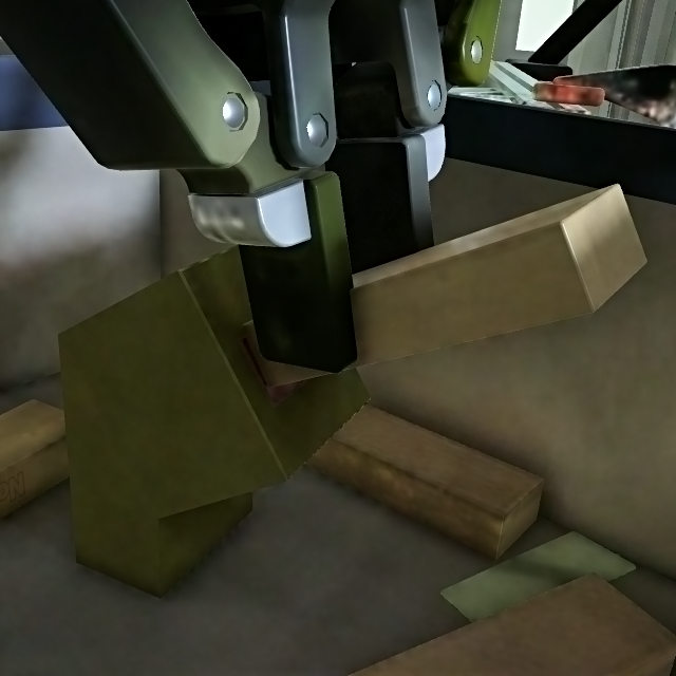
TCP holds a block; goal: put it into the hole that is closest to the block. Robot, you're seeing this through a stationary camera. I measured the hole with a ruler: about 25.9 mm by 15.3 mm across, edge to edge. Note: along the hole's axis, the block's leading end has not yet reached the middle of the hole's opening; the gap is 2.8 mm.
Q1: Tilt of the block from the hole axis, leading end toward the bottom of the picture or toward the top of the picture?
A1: Up
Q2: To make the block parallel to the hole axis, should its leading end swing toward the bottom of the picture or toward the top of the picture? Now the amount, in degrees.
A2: 5° down
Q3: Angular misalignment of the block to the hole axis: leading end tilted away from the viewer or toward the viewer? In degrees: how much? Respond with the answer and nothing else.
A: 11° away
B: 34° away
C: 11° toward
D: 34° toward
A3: A
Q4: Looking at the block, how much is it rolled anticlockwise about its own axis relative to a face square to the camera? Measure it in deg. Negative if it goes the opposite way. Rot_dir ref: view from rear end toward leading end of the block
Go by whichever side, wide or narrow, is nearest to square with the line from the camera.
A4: 10
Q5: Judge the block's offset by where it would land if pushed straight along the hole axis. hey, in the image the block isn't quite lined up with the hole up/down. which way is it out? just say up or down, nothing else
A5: up
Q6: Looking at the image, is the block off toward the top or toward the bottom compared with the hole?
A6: It's off toward the top of the image.
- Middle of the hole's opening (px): (288, 350)
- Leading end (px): (291, 335)
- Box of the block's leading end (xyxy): [239, 287, 338, 388]
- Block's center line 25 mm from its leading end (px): (374, 311)
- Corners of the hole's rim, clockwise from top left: (241, 339), (300, 303), (329, 360), (274, 403)
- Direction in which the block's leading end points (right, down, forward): [-0.71, 0.19, 0.68]
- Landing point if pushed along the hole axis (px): (282, 339)
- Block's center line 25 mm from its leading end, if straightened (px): (382, 297)
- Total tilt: 12°
